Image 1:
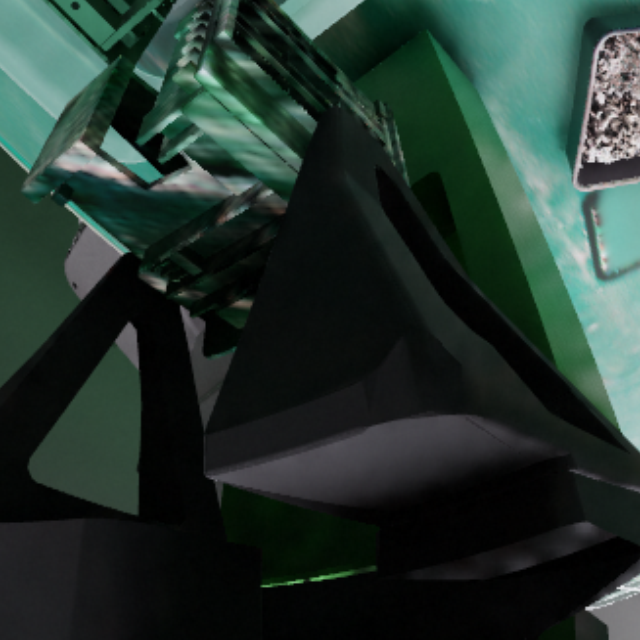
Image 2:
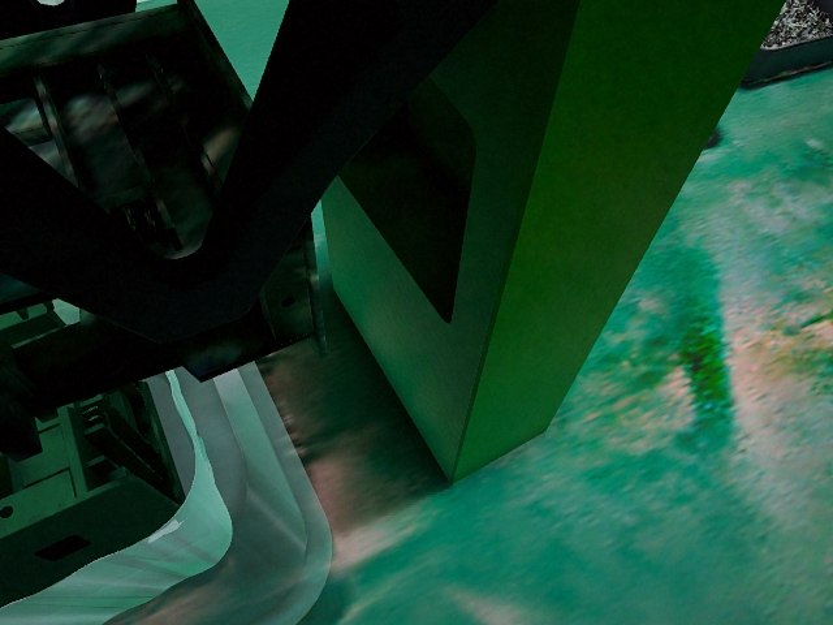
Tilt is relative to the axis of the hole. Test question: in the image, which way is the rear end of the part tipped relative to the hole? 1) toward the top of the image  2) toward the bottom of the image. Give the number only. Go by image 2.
1

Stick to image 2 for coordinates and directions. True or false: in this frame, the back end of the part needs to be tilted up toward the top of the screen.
False

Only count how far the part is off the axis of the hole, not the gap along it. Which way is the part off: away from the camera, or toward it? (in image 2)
away

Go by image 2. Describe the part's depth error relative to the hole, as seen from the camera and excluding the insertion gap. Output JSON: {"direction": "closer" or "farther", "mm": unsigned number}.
{"direction": "farther", "mm": 5.1}

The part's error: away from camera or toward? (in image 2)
Away from the camera.
